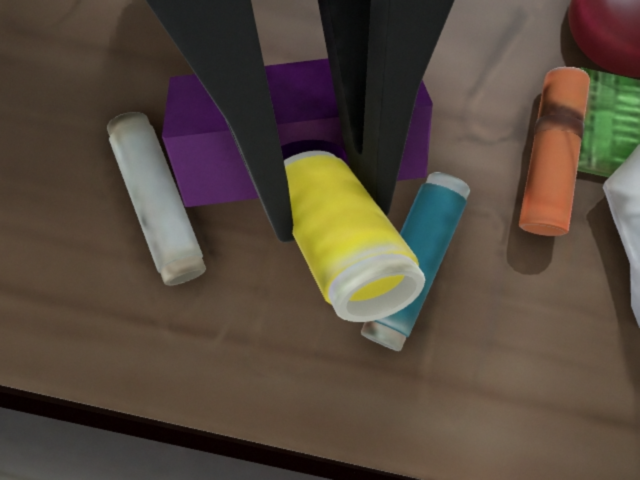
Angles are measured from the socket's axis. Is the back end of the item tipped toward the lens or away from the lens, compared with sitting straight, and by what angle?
Toward the lens, 12°
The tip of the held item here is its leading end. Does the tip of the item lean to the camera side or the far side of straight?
It leans to the far side, by 12°.
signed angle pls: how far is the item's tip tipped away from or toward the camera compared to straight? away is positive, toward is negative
+12°
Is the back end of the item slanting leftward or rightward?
It slants rightward.
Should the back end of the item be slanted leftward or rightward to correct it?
It should be slanted leftward.
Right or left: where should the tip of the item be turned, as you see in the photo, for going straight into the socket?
right
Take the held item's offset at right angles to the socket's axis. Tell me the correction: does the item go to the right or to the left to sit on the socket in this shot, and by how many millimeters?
To the right, 1 millimeter
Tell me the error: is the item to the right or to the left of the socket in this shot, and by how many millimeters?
To the left, 1 millimeter
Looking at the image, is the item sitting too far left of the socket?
Yes
